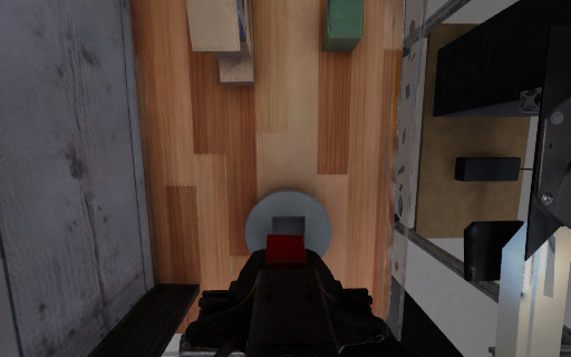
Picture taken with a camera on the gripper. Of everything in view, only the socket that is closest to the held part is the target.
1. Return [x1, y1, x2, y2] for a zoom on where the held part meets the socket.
[220, 150, 340, 270]
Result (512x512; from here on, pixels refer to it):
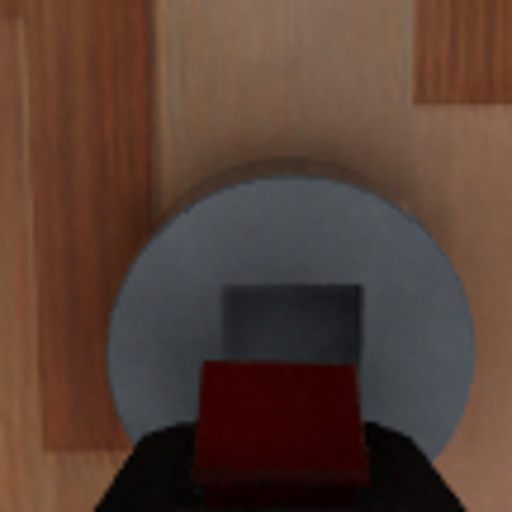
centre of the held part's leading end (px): [275, 420]
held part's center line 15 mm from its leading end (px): [276, 479]
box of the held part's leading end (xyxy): [200, 355, 355, 480]
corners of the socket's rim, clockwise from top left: [220, 285], [363, 284], [361, 427], [221, 428]
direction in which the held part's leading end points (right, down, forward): [-0.01, -0.43, 0.90]

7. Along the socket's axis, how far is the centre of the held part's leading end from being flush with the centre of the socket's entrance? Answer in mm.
Unclear at this size: roughly 19 to 42 mm. A closer look would help.
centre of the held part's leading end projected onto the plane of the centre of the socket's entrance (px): [272, 365]

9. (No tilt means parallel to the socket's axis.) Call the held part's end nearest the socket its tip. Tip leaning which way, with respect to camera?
Toward the camera.

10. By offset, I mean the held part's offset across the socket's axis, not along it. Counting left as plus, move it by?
-4.3 mm

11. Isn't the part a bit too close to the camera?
No

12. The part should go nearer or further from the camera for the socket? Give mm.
Nearer, 1.6 mm.

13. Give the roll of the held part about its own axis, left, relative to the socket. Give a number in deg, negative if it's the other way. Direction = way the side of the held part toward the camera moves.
-2.0
